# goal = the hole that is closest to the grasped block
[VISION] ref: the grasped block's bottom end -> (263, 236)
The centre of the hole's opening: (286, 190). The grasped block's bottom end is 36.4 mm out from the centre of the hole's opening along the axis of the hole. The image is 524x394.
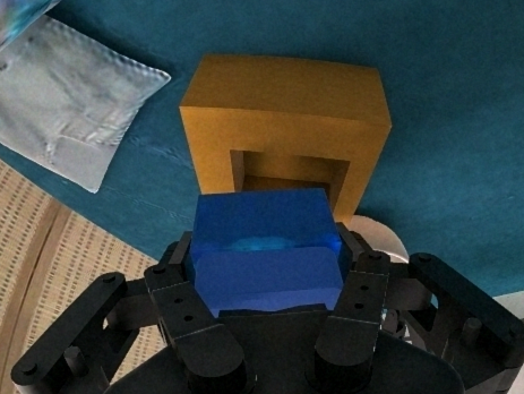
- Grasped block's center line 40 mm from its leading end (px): (267, 297)
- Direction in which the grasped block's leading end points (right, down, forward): [-0.07, -0.64, 0.77]
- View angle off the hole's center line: 54.6°
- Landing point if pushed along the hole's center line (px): (270, 183)
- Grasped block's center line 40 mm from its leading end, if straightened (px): (254, 307)
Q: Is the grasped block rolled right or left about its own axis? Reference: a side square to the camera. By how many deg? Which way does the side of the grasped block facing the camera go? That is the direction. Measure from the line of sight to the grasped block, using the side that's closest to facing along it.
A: Right, 1.5°
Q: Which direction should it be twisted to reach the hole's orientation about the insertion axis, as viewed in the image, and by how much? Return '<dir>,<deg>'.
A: clockwise,2.1
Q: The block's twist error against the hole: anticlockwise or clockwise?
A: The twist error is anticlockwise.
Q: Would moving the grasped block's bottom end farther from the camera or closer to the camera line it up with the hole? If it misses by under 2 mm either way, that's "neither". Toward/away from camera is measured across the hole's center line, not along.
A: Farther
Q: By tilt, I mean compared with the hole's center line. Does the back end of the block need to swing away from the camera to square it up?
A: Yes
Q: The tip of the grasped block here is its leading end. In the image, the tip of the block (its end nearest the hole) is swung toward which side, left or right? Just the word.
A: left
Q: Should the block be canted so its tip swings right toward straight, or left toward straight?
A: Right
